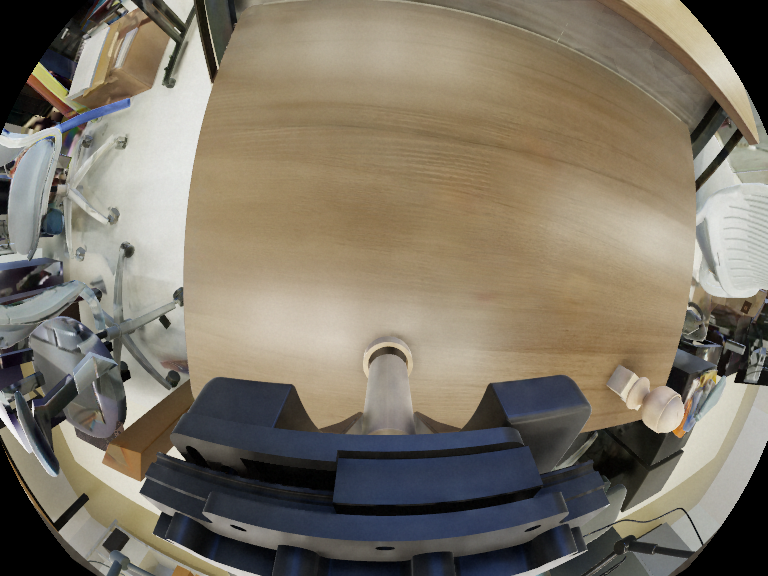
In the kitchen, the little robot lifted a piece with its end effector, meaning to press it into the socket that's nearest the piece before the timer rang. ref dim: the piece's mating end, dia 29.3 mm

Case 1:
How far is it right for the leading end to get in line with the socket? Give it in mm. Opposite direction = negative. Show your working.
Leading end at (388, 370), socket at (387, 365)
Gap along the axis ≈ 10.4 mm
Pushed straight in, it lands at (387, 365)
Its miss has a component of 0.2 px left
Scale that way ≈ 1.24 px/mm
Offset = 0.2 / 1.24 = 0.2 mm
=> 0.2
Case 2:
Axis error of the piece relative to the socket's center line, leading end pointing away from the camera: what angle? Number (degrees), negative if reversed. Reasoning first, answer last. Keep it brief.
Leading end at (388, 370)
50 mm back along its center line: (388, 407)
If it were straight, that would be at (390, 404)
The difference has a component of 2.8 px farther from the camera
At about 1.33 px/mm, that's 2.8 / 1.33 = 2.1 mm
Its tail end leans asin(2.1 / 50) = 2° that way, so its leading end points closer to the camera
=> -2
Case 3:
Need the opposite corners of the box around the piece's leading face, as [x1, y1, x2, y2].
[369, 353, 407, 386]
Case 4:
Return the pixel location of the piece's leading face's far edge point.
(389, 386)
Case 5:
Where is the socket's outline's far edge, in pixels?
(389, 382)
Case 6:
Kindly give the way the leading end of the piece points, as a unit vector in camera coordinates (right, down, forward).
[0.01, -0.19, 0.98]
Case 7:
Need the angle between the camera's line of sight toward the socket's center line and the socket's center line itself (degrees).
24 degrees
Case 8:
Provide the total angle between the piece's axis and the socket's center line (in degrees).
3 degrees
